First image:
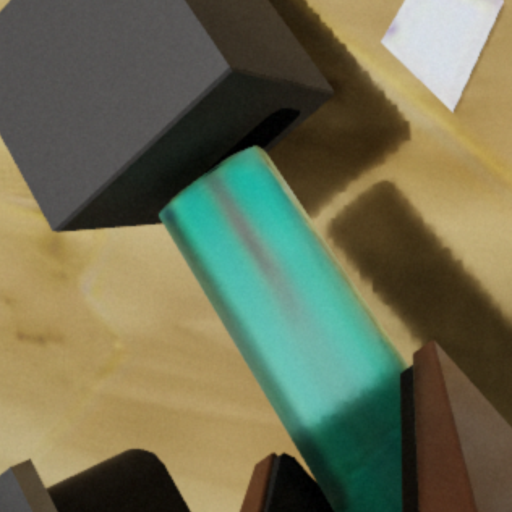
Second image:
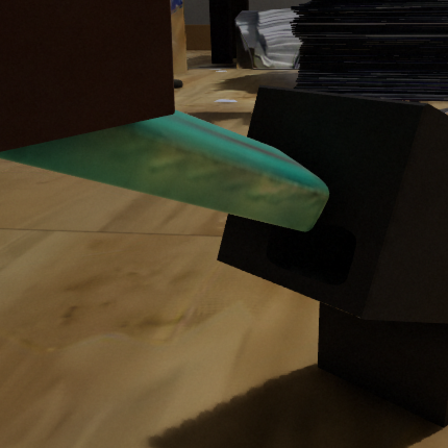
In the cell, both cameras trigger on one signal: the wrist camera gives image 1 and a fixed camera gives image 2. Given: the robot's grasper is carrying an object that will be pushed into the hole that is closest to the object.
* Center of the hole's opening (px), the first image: (250, 146)
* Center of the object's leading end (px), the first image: (209, 177)
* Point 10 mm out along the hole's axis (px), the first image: (277, 186)
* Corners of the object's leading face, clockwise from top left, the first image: (151, 205), (247, 136), (263, 150), (172, 214)
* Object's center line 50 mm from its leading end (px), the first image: (360, 416)
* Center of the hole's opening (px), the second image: (308, 247)
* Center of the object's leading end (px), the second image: (290, 189)
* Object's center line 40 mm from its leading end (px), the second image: (128, 138)
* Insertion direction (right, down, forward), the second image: [0.67, 0.03, 0.74]
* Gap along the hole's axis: 0.003 m
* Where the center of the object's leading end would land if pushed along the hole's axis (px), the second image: (300, 192)
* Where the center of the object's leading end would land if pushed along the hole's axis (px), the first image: (200, 163)

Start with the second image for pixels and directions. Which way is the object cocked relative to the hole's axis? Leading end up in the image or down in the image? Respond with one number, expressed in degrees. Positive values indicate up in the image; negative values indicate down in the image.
-1

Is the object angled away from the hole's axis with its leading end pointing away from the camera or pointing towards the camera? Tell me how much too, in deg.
Away, 1°

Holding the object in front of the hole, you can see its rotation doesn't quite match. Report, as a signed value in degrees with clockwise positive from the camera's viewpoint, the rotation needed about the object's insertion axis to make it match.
-17 degrees

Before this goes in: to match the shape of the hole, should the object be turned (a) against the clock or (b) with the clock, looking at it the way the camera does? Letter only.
a

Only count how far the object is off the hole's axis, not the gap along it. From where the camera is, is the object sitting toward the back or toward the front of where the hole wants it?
back

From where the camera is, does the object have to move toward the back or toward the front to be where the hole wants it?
front

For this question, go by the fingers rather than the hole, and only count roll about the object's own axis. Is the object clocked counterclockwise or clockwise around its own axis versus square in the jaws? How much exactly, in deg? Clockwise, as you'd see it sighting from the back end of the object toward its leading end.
Clockwise, 12°

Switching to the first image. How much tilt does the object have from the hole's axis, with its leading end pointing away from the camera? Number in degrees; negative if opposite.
1
